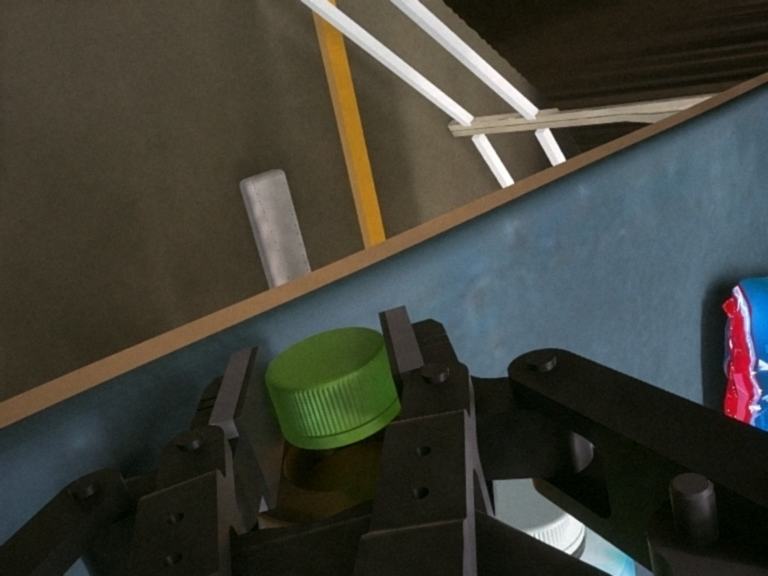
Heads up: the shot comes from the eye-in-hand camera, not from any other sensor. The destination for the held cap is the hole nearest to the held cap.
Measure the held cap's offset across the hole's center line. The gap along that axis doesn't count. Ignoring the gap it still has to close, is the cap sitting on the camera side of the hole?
No

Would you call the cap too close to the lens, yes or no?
No

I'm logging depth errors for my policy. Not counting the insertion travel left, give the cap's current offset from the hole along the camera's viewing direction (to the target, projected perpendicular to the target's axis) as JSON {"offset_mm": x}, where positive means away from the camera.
{"offset_mm": 6.7}

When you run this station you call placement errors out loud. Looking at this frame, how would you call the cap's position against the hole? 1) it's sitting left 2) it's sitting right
2

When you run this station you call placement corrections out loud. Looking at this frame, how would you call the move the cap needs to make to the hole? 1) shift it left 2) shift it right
1

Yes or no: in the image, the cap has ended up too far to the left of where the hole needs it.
No
